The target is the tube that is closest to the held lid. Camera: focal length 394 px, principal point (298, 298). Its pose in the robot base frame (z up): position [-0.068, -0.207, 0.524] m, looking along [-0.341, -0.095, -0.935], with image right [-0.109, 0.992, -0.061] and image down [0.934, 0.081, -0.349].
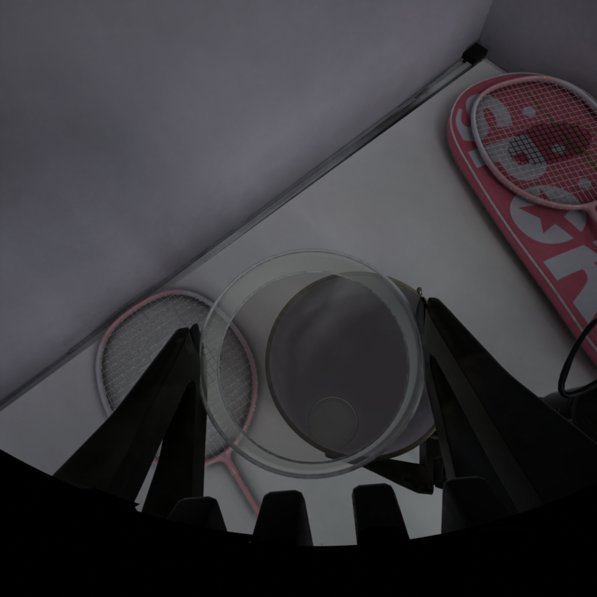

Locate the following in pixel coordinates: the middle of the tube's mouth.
(359, 358)
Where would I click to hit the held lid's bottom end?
(311, 360)
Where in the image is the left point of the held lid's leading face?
(217, 362)
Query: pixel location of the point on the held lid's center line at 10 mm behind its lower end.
(308, 355)
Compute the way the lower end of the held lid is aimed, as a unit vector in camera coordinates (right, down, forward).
[0.11, 0.31, 0.95]
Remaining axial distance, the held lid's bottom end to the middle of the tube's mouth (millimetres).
Hard to tell from nearly end-on: about 0 to 11 mm. A look from the side would settle it.
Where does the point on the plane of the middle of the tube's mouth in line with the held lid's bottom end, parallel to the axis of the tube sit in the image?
(312, 365)
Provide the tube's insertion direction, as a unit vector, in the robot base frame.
[0.00, 0.00, -1.00]
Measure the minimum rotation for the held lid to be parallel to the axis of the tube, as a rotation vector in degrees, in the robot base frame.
[-2, -3, 0]
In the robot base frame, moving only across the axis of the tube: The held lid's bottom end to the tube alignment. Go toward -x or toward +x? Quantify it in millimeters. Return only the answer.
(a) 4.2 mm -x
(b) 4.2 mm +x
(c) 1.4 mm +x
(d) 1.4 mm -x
a
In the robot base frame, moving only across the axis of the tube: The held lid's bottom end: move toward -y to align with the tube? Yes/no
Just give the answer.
No
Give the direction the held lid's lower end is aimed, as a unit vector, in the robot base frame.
[-0.05, 0.04, -1.00]
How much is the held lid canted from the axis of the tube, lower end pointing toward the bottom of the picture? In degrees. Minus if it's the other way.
-2
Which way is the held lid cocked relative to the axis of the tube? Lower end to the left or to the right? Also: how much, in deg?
Right, 3°
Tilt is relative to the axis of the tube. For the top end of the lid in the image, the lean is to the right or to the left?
left
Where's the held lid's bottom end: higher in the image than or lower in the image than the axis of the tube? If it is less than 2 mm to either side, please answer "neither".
Lower
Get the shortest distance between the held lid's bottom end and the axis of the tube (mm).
16.5 mm
